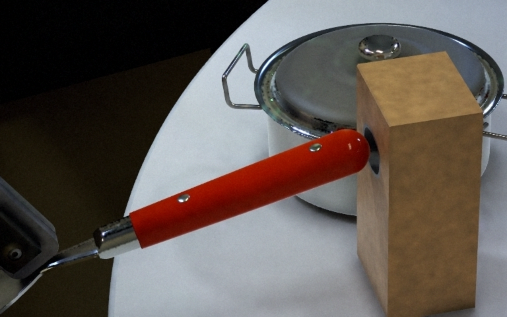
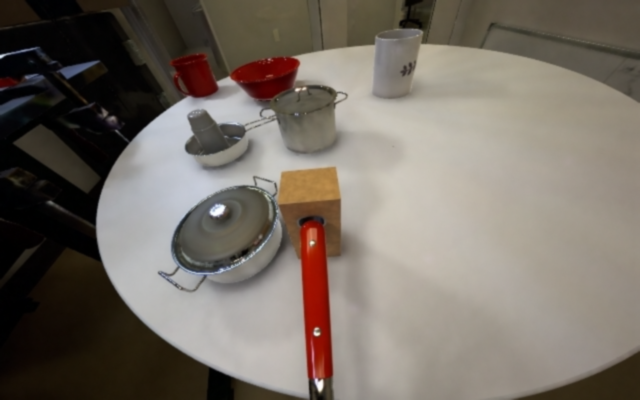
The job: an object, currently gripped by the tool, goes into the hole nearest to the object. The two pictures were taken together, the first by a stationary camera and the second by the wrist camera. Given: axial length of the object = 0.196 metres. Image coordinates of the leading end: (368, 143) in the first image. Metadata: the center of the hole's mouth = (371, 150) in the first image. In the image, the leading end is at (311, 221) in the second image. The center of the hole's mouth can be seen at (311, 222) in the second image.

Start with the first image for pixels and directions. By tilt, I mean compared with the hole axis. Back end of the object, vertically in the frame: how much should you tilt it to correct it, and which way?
12°, up
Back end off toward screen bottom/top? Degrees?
Toward screen bottom, 12°
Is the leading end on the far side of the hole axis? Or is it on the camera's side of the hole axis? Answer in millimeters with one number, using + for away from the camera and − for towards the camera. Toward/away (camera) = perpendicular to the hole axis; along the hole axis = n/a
-2.6
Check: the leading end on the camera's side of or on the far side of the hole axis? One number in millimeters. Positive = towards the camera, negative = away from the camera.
+2.6
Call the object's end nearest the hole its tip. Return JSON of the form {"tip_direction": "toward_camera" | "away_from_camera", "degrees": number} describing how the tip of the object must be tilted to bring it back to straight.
{"tip_direction": "away_from_camera", "degrees": 8}
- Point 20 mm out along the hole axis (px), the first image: (317, 159)
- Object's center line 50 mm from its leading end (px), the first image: (236, 193)
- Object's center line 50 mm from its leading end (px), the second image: (316, 296)
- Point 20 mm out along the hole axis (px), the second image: (312, 246)
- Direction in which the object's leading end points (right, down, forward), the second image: [-0.07, -0.88, 0.46]
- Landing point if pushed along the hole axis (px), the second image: (311, 219)
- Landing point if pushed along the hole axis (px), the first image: (372, 143)
